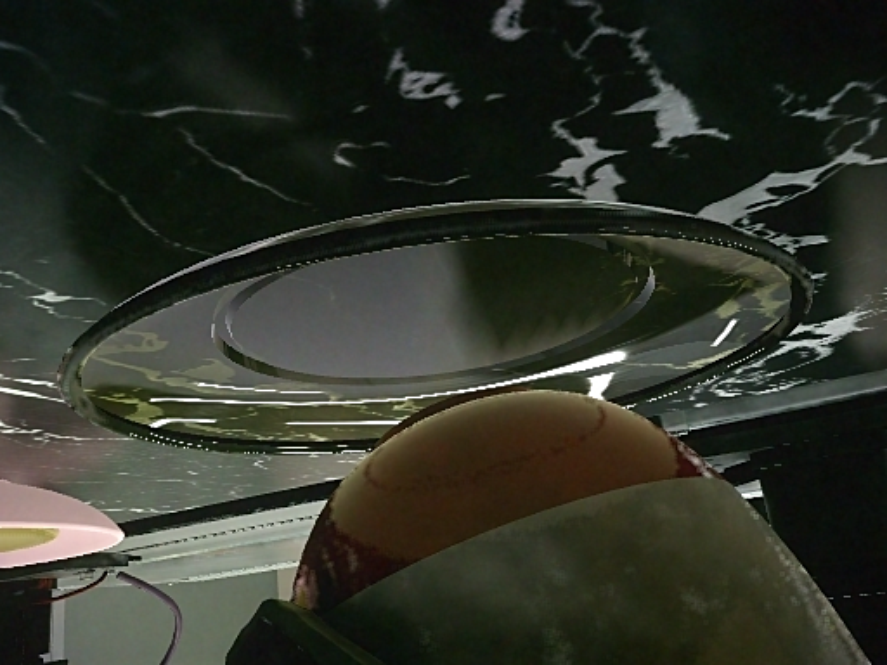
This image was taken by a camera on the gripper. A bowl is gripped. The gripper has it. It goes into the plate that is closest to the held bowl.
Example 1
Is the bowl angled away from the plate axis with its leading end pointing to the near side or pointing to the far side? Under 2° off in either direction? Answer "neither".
far side
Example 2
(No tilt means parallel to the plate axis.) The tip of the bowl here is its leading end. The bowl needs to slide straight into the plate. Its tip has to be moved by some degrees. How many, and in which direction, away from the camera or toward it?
13 degrees, toward the camera.
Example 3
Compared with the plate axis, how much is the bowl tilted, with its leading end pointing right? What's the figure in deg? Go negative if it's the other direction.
-12
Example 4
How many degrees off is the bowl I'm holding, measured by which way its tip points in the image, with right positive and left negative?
-12°
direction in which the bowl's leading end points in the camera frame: [-0.32, -0.80, 0.50]
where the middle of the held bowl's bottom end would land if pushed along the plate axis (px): (452, 394)
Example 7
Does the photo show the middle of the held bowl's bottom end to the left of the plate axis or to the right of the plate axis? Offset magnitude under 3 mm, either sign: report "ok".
ok
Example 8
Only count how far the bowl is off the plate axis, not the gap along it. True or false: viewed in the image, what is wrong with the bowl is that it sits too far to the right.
True
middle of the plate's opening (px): (443, 385)
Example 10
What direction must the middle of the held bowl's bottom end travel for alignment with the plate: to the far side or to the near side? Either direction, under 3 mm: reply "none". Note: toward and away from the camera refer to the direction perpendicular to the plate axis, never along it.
near side
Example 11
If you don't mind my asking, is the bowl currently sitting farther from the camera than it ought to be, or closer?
farther
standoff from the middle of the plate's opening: 10.5 mm
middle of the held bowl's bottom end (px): (458, 437)
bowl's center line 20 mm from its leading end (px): (488, 516)
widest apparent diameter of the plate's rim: 727 px
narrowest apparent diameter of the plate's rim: 196 px
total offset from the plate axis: 10.2 mm
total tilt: 18°
